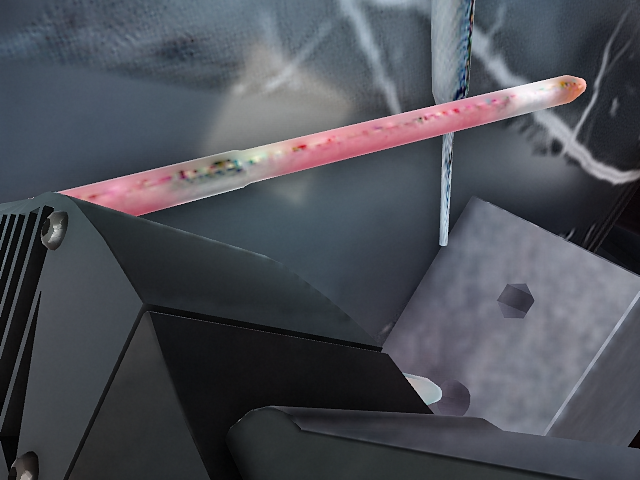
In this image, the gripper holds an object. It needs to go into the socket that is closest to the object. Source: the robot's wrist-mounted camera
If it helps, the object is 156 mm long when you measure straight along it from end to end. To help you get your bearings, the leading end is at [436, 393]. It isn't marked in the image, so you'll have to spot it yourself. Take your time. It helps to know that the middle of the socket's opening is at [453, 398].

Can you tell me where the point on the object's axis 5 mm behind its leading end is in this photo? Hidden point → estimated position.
[424, 391]
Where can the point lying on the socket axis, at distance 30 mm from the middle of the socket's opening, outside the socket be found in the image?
[380, 384]
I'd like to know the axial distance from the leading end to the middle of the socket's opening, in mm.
4.5
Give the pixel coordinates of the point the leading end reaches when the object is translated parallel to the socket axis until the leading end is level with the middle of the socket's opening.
[446, 395]
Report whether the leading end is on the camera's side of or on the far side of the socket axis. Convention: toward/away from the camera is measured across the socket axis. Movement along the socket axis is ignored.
Far side
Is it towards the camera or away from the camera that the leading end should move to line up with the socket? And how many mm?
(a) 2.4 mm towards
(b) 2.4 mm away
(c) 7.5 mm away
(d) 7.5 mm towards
a
